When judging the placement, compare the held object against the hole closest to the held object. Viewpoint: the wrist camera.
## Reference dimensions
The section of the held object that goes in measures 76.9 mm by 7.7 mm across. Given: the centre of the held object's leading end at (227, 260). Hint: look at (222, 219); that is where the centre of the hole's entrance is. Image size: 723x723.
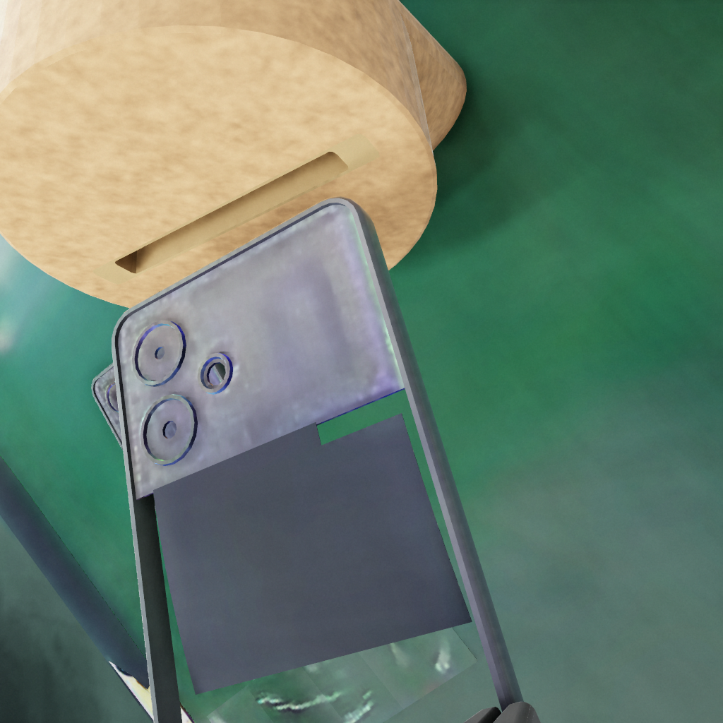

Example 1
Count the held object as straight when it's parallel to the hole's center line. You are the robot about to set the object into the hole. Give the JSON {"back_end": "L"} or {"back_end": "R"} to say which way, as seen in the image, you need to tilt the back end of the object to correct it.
{"back_end": "L"}
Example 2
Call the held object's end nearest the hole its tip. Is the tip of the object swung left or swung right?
It's swung left.
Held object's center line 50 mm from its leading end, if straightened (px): (232, 453)
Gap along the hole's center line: 19.6 mm
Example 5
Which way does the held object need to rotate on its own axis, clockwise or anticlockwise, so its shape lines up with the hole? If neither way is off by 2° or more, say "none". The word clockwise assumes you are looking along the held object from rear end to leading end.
Anticlockwise
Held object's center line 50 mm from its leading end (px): (268, 449)
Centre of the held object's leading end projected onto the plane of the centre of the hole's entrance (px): (225, 198)
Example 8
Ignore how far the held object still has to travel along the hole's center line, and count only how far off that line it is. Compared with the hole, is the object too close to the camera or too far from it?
Too close
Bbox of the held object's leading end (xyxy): [116, 189, 350, 320]
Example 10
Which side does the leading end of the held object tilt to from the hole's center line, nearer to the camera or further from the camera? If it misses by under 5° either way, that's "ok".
ok
